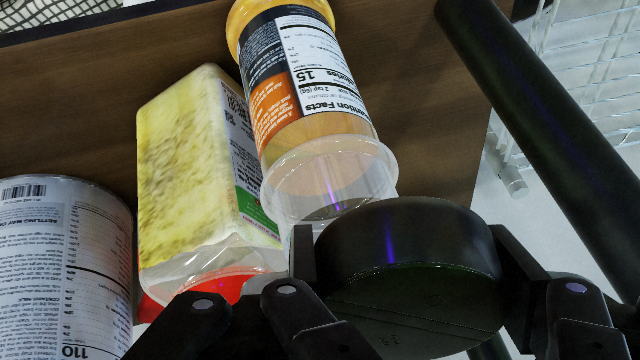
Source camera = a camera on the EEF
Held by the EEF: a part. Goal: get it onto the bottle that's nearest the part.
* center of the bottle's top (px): (332, 193)
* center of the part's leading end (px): (401, 254)
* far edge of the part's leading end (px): (412, 298)
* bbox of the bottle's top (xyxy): [266, 145, 397, 233]
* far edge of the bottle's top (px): (346, 228)
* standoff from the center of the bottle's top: 42.0 mm
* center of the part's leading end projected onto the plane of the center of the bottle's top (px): (362, 156)

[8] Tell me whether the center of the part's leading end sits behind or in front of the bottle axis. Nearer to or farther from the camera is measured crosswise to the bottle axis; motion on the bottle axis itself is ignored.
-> in front

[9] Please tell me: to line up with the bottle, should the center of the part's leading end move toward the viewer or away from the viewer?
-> away

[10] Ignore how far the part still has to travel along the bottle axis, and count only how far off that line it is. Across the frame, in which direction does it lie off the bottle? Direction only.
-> right

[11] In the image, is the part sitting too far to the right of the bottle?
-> Yes

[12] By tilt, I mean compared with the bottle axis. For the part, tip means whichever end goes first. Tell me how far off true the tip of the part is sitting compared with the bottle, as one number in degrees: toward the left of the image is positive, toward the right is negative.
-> -11°

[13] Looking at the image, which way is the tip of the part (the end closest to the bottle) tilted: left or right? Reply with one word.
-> right

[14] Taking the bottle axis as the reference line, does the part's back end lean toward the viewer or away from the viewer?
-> toward
